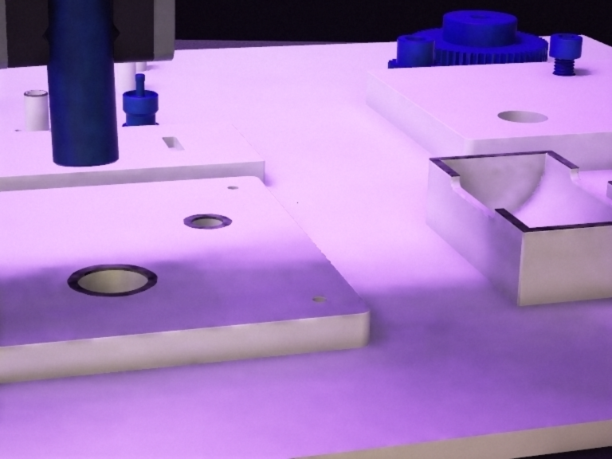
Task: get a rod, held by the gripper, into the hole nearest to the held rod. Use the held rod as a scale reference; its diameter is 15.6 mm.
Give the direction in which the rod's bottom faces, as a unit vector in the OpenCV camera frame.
[0.02, 0.98, 0.21]
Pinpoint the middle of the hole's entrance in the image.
(112, 279)
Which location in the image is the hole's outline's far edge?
(112, 267)
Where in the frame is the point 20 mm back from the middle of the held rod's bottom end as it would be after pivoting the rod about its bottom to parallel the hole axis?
(83, 79)
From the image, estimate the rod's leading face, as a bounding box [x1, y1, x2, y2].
[53, 156, 119, 167]
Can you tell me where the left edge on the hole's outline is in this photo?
(77, 281)
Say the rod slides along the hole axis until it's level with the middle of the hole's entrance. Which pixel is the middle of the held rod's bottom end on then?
(89, 274)
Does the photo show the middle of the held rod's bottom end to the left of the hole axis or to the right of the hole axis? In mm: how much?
6 mm left
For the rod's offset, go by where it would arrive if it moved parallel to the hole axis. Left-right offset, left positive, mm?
6 mm
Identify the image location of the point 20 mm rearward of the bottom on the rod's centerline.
(81, 78)
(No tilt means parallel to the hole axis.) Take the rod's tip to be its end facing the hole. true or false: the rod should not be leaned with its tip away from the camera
false
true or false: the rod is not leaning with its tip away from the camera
true
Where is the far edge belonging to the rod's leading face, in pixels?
(86, 156)
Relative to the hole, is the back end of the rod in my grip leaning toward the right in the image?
No
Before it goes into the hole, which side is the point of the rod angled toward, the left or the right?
It's angled toward the right.
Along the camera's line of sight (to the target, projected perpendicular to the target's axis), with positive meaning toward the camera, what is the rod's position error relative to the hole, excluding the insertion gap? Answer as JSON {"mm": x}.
{"mm": -4}
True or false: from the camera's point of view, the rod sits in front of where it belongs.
False
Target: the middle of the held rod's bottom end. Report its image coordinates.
(86, 161)
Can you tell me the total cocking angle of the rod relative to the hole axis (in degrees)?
7
